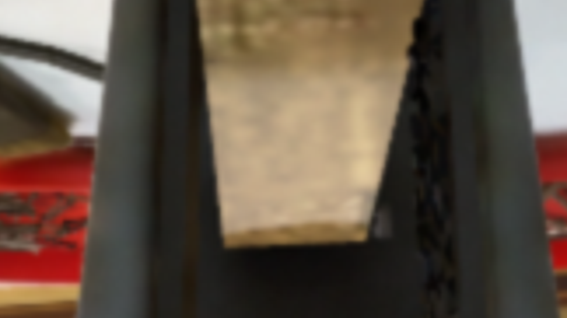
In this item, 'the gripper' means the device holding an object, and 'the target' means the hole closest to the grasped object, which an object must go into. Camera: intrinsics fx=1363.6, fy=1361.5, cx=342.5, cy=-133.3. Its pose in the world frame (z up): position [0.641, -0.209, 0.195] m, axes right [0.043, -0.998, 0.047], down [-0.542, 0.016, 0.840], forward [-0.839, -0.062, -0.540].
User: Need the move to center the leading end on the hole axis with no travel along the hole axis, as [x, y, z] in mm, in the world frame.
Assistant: [0.0, -1.9, -2.4]
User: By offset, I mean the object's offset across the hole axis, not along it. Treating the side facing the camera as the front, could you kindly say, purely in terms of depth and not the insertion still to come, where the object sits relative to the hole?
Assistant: In front of it
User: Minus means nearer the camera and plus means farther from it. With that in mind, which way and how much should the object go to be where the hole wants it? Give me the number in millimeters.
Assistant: +2.6 mm
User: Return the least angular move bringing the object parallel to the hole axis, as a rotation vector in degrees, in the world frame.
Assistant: [0, 3, 0]
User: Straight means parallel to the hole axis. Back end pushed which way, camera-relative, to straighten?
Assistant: Away from the camera.
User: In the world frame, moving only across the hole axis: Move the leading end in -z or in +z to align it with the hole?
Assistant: -z
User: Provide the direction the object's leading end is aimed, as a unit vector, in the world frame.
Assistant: [-1.00, 0.00, -0.06]
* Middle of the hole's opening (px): [306, 223]
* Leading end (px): [294, 234]
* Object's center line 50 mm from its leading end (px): [301, 131]
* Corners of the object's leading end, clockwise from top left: [224, 227], [363, 221], [365, 240], [224, 247]
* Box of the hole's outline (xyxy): [230, 206, 381, 240]
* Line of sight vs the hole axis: 18°
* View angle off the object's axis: 14°
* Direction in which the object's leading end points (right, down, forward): [-0.05, 0.49, 0.87]
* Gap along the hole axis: 2.2 mm
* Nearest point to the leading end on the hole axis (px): [306, 218]
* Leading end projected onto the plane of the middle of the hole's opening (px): [294, 238]
